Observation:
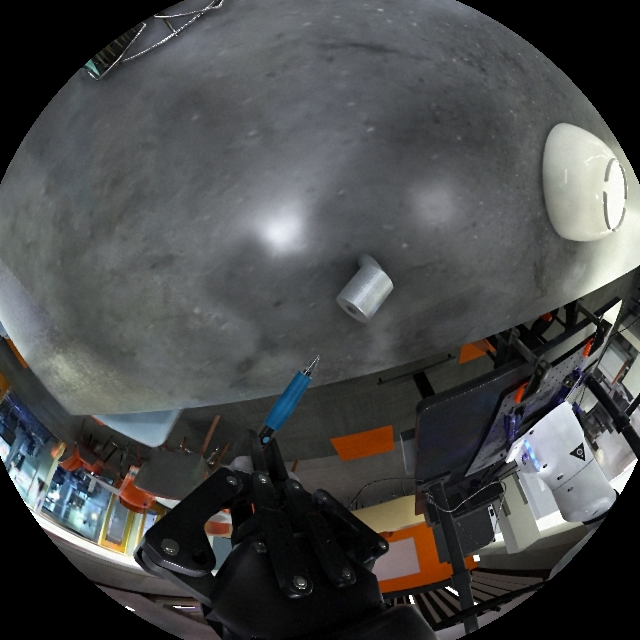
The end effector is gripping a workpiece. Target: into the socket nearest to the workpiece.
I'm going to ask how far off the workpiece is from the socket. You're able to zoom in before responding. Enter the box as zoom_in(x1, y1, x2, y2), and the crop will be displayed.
zoom_in(270, 300, 400, 430)
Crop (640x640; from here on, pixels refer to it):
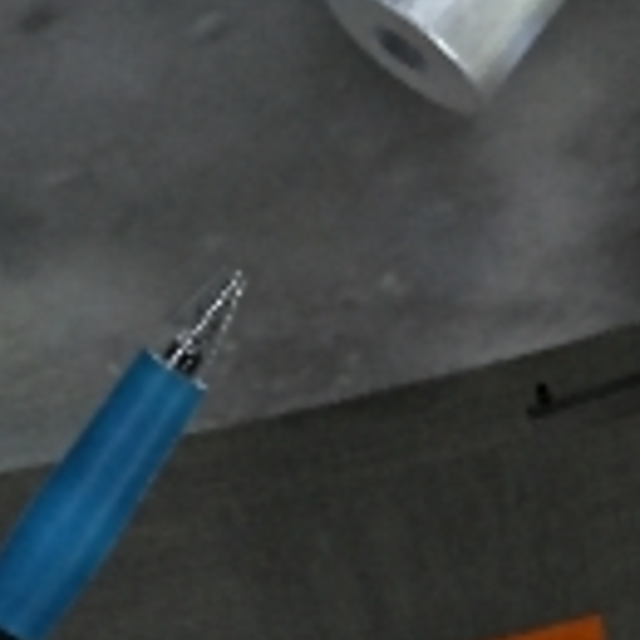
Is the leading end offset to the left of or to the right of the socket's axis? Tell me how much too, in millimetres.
1.6 mm right
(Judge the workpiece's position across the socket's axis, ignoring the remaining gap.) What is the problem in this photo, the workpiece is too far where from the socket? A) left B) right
B
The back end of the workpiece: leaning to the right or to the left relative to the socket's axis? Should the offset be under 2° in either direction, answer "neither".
Right
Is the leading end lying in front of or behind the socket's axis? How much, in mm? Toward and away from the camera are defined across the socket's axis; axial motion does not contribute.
Can't tell exactly from this view: somewhere between 2.0 mm in front and 8.0 mm behind. A closer look or another angle would help.
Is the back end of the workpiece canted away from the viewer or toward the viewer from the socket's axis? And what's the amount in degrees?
1° away
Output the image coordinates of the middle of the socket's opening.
x=401, y=50
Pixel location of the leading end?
x=238, y=272
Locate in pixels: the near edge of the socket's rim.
x=408, y=42
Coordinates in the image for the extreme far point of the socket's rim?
x=396, y=58
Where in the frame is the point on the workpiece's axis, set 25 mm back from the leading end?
x=130, y=436
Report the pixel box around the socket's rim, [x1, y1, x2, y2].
[372, 25, 431, 75]
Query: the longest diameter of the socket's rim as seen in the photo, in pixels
75
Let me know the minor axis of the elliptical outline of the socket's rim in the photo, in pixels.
20
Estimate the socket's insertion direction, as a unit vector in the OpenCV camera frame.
[0.63, -0.76, 0.15]
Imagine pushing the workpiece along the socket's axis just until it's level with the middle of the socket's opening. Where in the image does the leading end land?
x=408, y=61
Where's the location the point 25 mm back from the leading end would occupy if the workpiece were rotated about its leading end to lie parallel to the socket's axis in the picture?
x=112, y=424
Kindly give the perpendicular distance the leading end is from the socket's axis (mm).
2.5
